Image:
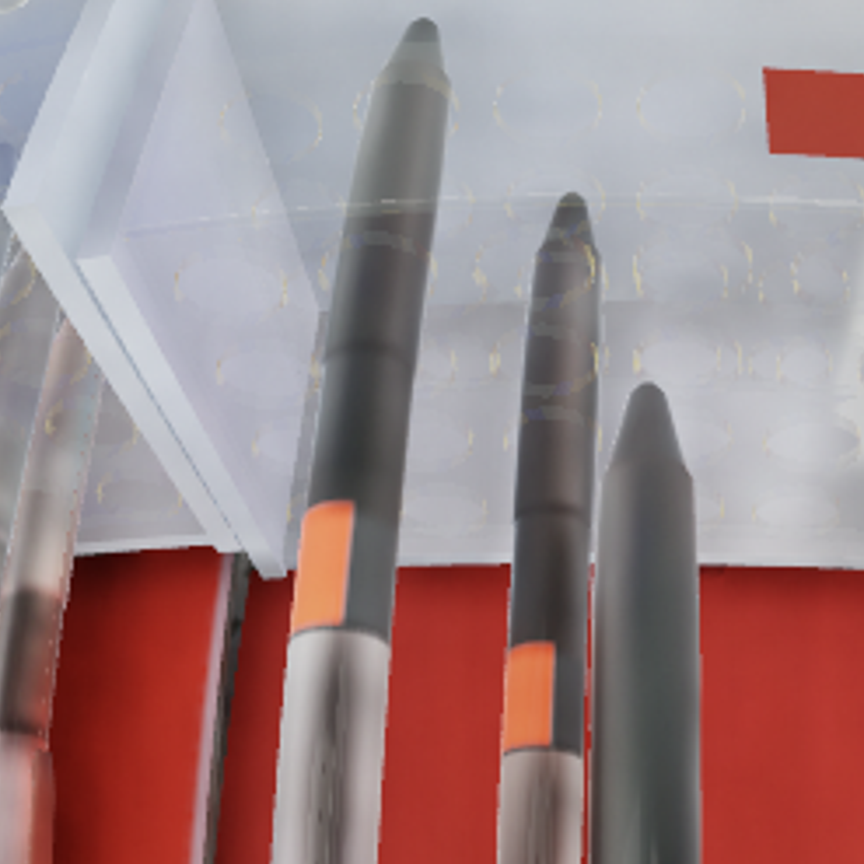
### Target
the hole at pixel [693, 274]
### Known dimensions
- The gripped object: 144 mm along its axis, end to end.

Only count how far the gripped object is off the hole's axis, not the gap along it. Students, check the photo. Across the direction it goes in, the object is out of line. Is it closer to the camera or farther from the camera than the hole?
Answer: Farther

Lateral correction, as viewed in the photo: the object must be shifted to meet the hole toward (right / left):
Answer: Right

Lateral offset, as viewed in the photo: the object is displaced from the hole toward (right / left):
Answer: Left
